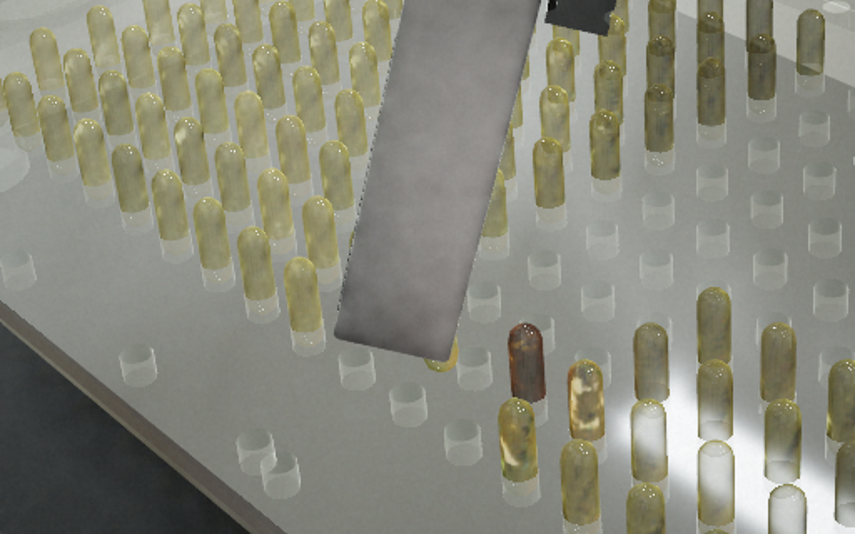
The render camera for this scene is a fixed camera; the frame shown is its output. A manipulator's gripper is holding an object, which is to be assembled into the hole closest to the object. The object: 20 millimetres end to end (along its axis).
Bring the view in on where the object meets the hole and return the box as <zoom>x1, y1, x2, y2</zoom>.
<zoom>350, 340, 520, 510</zoom>
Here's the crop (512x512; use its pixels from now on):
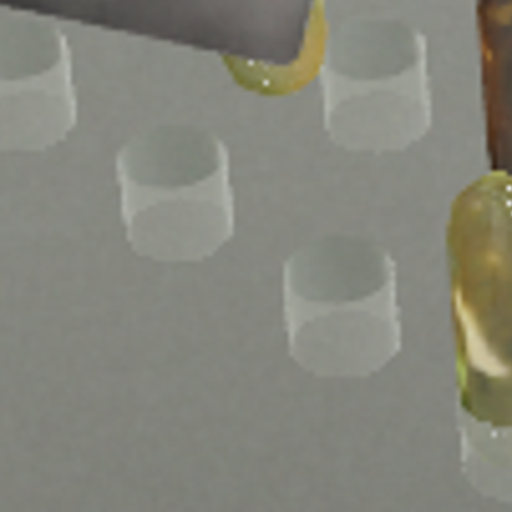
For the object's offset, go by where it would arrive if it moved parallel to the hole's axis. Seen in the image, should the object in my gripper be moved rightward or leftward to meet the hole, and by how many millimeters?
Rightward, 2.3 mm
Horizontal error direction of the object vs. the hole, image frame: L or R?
L
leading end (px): [279, 87]
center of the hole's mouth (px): [337, 270]
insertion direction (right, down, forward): [0.08, 0.84, 0.54]
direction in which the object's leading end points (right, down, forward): [0.11, 0.83, 0.54]
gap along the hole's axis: 12.9 mm
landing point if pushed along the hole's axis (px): [296, 267]
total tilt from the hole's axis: 2 degrees
